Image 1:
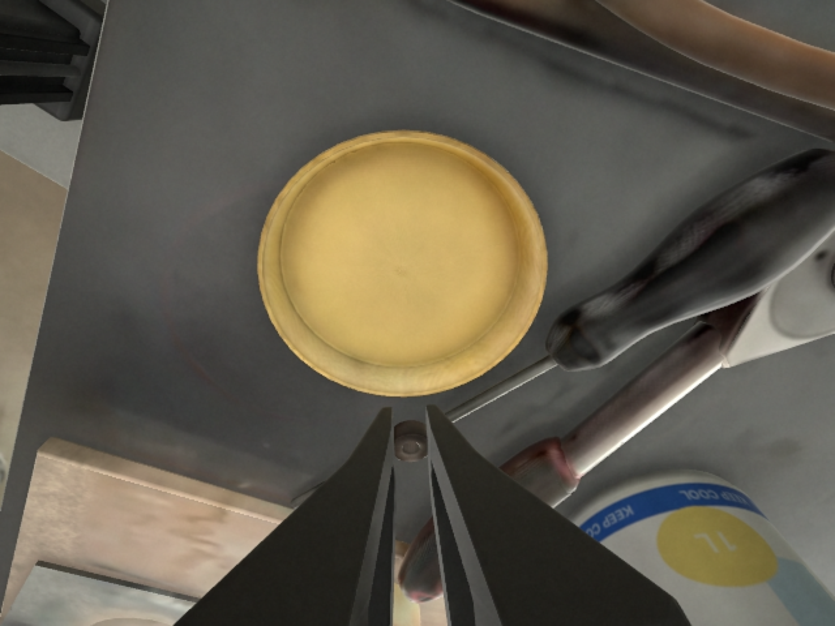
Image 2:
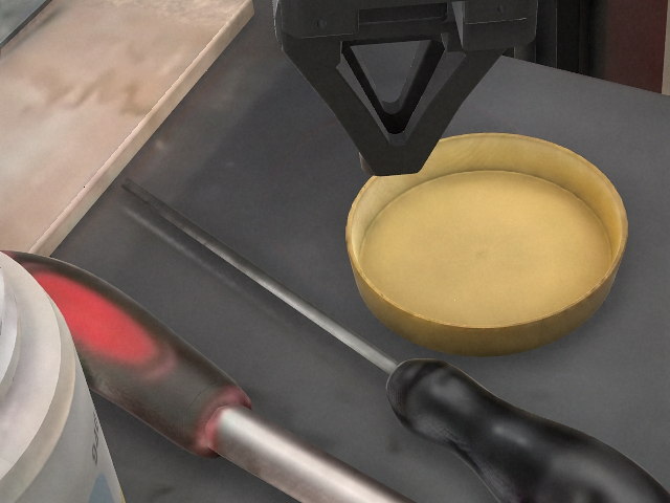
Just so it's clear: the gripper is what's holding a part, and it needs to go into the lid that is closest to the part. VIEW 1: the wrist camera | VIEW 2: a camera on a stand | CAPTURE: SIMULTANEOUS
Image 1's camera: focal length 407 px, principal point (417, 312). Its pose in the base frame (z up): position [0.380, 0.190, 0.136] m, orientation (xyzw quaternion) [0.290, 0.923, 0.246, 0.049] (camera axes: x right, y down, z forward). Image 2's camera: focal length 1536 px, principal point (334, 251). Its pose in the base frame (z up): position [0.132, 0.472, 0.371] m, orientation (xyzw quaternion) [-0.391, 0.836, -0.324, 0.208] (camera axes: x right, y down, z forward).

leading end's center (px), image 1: (410, 433)
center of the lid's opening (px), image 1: (405, 286)
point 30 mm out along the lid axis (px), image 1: (408, 336)
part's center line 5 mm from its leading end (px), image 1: (411, 446)
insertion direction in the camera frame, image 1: [-0.05, -0.48, 0.87]
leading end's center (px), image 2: (379, 164)
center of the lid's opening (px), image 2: (485, 224)
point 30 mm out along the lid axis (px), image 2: (482, 155)
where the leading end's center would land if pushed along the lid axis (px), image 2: (386, 235)
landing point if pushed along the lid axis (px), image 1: (407, 368)
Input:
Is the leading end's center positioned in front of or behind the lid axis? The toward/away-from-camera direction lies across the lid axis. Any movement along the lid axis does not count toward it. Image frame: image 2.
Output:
in front
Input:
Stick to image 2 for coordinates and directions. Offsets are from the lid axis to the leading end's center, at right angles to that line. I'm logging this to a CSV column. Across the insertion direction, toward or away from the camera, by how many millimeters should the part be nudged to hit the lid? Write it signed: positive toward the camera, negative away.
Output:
-2
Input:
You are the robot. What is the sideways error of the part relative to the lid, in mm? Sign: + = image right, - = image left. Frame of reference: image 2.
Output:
-32 mm
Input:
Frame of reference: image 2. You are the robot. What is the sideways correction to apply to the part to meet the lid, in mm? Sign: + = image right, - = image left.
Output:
+32 mm
